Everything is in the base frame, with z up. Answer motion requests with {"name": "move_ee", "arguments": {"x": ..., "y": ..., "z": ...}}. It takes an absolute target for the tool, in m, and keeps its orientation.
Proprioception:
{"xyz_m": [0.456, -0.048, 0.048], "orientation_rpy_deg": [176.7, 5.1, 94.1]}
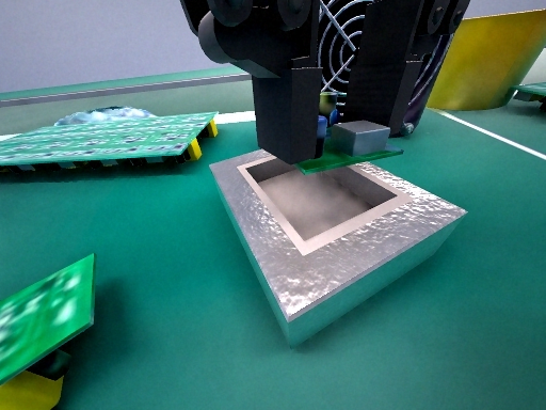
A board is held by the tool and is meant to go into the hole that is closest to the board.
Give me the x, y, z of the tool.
[0.456, -0.048, 0.048]

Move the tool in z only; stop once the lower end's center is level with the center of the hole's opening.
{"name": "move_ee", "arguments": {"x": 0.456, "y": -0.048, "z": 0.034}}

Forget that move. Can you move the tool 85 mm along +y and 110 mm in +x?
{"name": "move_ee", "arguments": {"x": 0.566, "y": 0.037, "z": 0.048}}

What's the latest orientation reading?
[176.7, 5.1, 94.1]
